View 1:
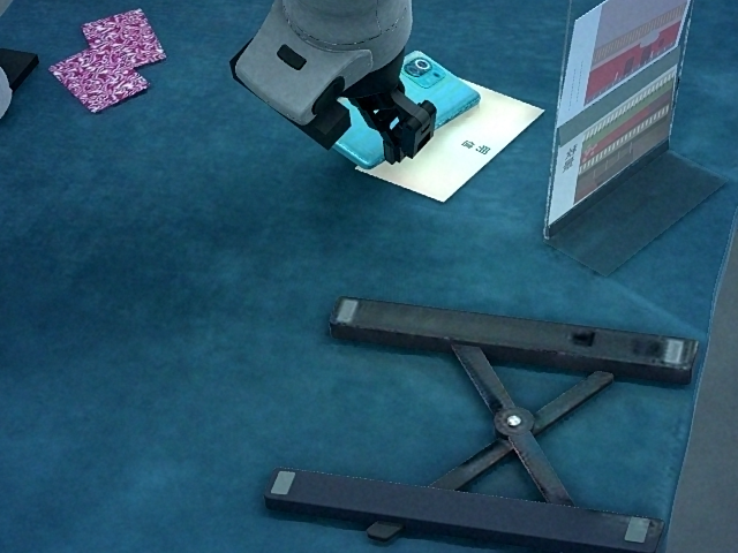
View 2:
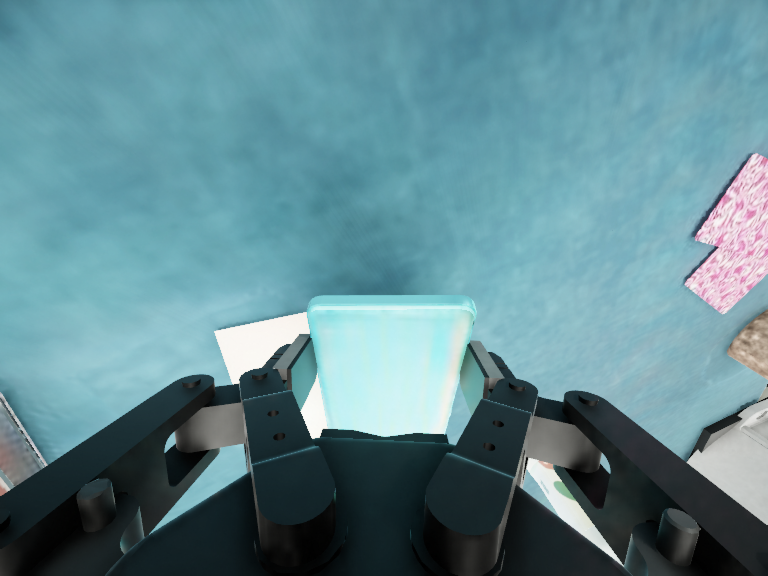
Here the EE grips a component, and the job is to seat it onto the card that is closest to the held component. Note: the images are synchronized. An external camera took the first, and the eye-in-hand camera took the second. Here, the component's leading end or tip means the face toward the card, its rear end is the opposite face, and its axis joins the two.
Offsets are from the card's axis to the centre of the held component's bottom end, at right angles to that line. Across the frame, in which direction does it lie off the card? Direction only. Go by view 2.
right

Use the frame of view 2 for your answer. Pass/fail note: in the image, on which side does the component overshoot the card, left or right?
Right

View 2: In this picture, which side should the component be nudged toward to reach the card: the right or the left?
It should be nudged toward the left.

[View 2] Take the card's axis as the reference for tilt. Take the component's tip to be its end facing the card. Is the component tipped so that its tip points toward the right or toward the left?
Its tip points toward the right.

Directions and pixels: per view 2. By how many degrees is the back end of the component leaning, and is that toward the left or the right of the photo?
19°, toward the left.

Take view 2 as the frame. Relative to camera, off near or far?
Near

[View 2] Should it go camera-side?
No.

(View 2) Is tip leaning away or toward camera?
toward
